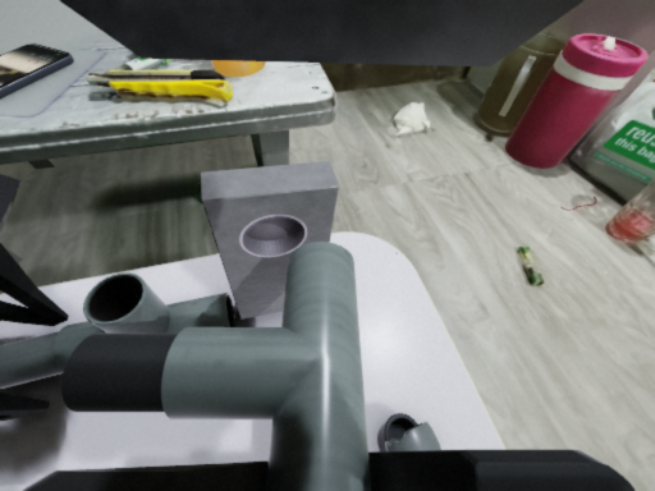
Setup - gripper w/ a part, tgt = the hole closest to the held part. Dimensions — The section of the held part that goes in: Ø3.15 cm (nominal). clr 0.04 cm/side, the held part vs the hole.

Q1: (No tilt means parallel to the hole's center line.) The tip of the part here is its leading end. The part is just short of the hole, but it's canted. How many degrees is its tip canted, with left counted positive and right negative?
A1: -13.9°
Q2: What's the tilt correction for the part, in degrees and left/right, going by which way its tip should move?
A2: 13.9° left
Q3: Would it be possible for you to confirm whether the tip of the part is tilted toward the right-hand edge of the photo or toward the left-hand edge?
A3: It is tilted toward the right-hand edge.
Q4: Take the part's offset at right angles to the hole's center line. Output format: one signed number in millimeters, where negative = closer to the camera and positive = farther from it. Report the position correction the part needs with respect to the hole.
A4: 2.4
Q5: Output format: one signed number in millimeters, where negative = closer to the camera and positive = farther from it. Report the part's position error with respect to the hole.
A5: -2.4
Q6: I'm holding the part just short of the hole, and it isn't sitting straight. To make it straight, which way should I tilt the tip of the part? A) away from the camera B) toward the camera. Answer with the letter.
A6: B
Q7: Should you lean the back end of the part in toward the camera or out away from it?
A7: away
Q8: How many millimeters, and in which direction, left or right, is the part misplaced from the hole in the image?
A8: 19.8 mm, right
